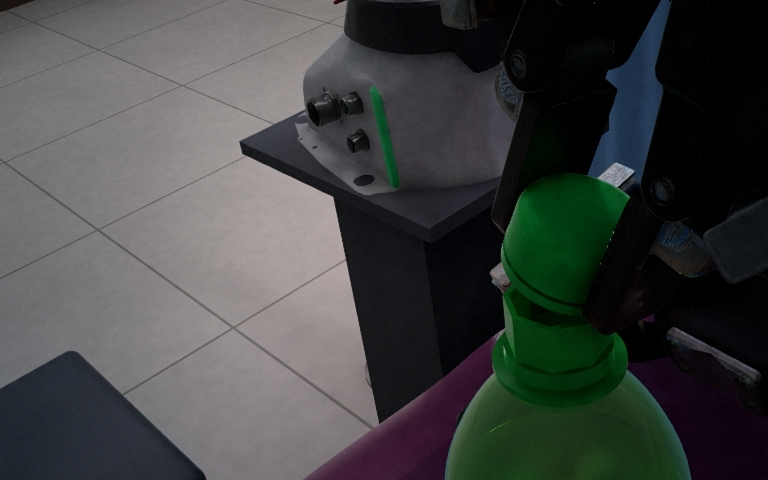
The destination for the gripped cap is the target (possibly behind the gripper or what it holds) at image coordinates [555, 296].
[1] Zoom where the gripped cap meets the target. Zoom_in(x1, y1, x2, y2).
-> zoom_in(480, 140, 690, 350)
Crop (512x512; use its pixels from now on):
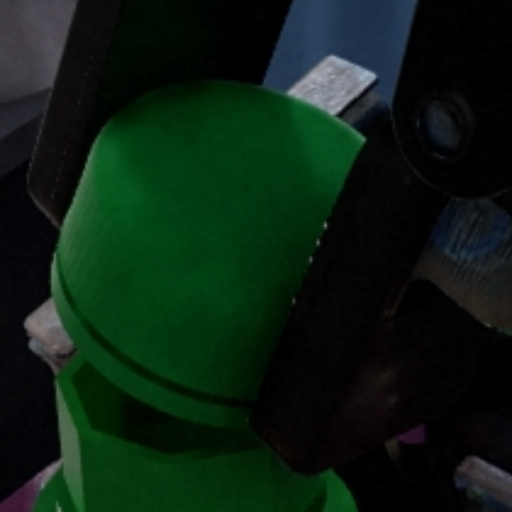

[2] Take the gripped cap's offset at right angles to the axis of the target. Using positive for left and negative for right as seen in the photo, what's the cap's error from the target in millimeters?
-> -2.2 mm

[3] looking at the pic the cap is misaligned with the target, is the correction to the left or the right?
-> to the left

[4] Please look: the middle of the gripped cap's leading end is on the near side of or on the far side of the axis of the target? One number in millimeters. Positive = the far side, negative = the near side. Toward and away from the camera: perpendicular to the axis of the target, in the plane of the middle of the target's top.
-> 2.3

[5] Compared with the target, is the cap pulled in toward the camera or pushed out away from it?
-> Pushed out

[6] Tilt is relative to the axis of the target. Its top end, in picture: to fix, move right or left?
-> left

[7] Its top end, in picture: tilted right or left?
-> right

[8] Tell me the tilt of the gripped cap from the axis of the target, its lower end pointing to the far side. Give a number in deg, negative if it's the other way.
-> 11

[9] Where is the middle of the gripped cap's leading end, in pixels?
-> [205, 305]

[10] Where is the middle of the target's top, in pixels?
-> [185, 382]

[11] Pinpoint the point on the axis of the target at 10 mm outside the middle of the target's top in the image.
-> [180, 295]

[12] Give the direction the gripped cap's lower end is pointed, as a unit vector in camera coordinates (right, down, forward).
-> [-0.14, 0.69, 0.71]

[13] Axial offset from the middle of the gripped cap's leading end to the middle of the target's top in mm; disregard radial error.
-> 7.2 mm

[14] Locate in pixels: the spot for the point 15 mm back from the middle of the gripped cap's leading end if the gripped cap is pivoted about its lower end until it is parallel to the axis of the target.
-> [200, 168]

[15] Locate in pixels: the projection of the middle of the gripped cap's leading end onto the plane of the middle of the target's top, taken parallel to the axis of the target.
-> [208, 366]
